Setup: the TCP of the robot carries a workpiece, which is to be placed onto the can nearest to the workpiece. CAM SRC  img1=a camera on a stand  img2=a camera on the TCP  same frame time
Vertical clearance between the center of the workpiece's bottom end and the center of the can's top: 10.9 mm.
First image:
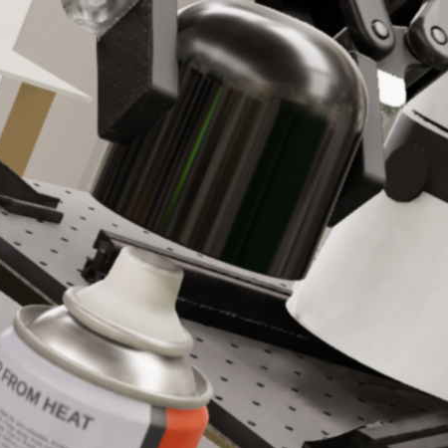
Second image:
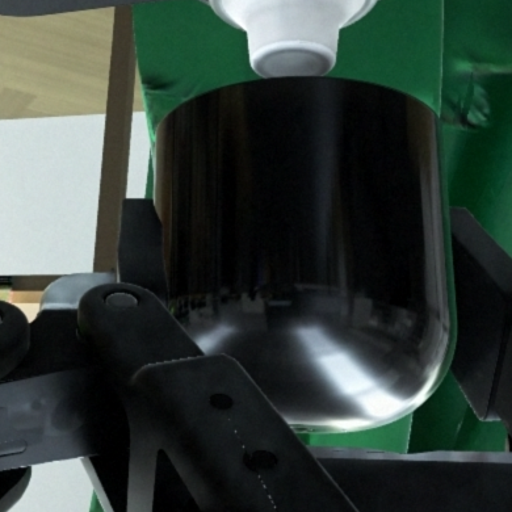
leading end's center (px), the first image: (197,233)
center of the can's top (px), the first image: (154,258)
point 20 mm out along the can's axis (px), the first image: (187,180)
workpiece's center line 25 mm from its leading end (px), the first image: (238,131)
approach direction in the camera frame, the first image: [-0.39, 0.90, 0.19]
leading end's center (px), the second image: (294,141)
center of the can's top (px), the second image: (292,66)
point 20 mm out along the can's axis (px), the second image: (292,167)
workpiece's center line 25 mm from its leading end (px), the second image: (296,267)
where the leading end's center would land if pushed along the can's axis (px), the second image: (294,90)
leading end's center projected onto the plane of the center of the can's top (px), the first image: (178,276)

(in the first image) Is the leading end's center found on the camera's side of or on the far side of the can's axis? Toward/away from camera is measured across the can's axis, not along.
camera's side

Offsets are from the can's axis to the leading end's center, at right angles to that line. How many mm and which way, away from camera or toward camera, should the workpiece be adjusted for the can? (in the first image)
8 mm away from the camera.

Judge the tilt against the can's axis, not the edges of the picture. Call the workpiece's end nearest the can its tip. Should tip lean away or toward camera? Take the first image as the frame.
away

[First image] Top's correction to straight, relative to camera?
2° toward the camera.

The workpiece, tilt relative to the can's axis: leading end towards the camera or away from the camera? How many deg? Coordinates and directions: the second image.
2° away

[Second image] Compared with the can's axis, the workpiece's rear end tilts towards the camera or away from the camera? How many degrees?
2° towards

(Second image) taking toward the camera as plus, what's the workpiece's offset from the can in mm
-10 mm

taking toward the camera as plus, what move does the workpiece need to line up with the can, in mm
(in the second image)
+10 mm
